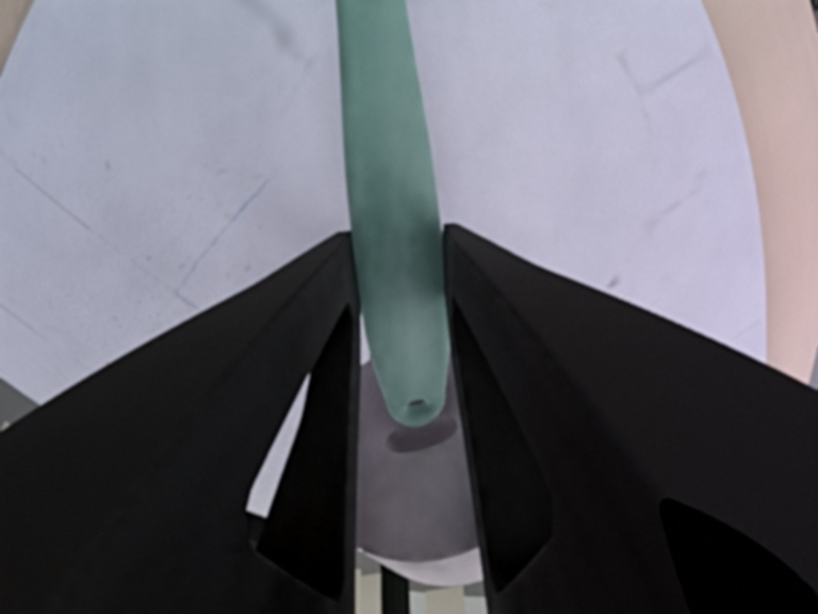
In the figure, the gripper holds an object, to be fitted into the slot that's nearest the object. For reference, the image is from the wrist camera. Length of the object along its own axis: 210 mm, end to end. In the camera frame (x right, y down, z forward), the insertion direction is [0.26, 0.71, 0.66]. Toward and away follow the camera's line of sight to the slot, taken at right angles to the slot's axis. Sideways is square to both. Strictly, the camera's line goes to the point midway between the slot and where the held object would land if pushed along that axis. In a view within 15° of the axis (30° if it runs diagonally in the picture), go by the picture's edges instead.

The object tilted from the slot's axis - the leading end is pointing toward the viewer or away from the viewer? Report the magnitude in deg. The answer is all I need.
7° toward
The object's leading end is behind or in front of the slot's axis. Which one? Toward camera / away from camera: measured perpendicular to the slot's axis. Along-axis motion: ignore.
behind
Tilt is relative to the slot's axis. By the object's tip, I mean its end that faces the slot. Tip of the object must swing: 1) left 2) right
2
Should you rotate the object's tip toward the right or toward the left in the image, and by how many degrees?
Toward the right, 13°
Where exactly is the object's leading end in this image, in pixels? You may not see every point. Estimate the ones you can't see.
[418, 423]
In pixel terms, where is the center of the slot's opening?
[421, 434]
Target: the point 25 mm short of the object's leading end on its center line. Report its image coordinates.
[410, 349]
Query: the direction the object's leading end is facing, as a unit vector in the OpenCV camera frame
[0.09, 0.85, 0.52]
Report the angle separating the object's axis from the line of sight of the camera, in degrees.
42
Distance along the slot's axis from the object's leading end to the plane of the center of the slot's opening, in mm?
2.3 mm
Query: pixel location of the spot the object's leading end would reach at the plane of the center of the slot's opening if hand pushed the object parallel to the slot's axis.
[420, 427]
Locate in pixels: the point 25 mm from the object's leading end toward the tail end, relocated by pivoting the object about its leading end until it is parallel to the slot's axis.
[390, 367]
